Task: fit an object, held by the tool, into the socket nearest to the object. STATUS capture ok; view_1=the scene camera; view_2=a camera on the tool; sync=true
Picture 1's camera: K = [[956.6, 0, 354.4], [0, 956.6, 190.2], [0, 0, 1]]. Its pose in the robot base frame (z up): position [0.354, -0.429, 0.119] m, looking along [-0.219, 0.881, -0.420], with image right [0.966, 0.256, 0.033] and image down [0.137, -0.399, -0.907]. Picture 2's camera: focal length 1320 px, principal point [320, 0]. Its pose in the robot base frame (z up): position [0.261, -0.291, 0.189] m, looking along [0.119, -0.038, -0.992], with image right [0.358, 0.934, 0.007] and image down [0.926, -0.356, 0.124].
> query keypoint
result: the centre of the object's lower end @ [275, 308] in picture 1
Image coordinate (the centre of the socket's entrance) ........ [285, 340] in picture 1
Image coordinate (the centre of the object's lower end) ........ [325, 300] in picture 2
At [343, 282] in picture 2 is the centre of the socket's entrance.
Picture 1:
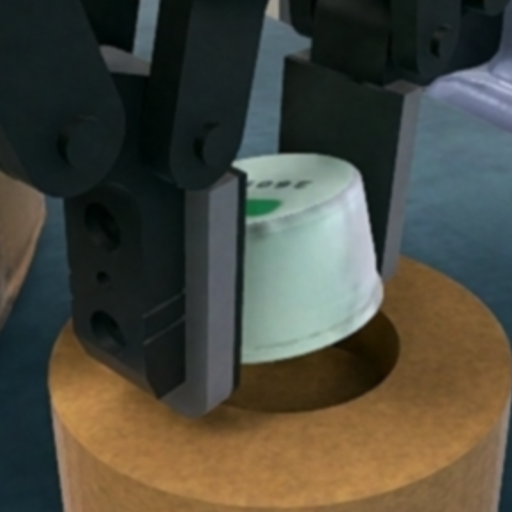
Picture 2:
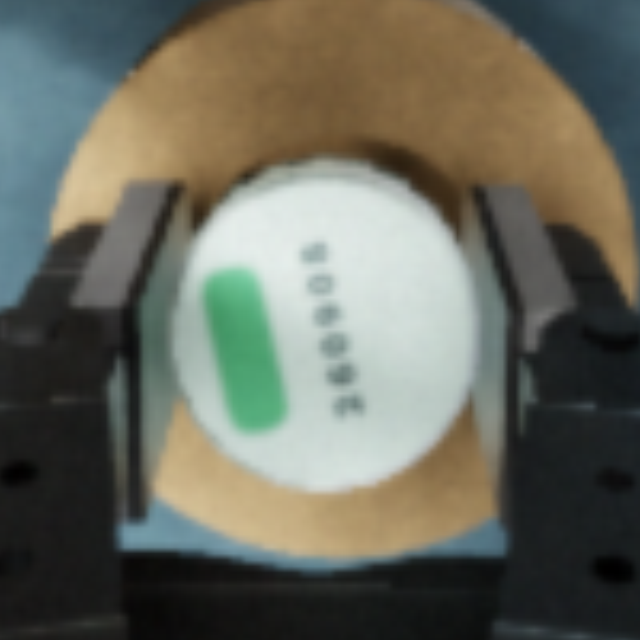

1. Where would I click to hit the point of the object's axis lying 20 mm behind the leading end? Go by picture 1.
[253, 188]
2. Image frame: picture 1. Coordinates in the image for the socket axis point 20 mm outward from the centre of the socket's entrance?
[285, 229]
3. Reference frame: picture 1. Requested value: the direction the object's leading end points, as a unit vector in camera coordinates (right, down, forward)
[0.14, 0.93, 0.33]
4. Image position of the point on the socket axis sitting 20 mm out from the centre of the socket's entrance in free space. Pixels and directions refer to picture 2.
[347, 345]
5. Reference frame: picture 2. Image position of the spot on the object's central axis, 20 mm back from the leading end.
[322, 332]
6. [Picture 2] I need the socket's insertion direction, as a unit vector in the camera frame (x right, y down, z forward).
[-0.01, -0.12, 0.99]
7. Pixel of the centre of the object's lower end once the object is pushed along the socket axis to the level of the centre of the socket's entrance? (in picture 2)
[325, 280]
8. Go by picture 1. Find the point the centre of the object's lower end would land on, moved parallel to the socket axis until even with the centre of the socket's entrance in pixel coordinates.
[275, 346]
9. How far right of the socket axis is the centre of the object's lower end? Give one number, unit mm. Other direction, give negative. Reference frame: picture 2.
-2
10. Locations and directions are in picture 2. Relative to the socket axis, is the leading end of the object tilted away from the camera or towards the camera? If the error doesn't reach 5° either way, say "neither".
away
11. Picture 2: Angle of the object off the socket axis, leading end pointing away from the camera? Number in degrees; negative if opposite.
11
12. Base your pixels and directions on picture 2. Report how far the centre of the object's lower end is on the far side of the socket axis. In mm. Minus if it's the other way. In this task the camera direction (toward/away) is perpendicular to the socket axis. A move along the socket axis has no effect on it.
0
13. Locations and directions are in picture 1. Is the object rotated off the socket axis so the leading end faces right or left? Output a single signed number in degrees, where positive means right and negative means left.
9
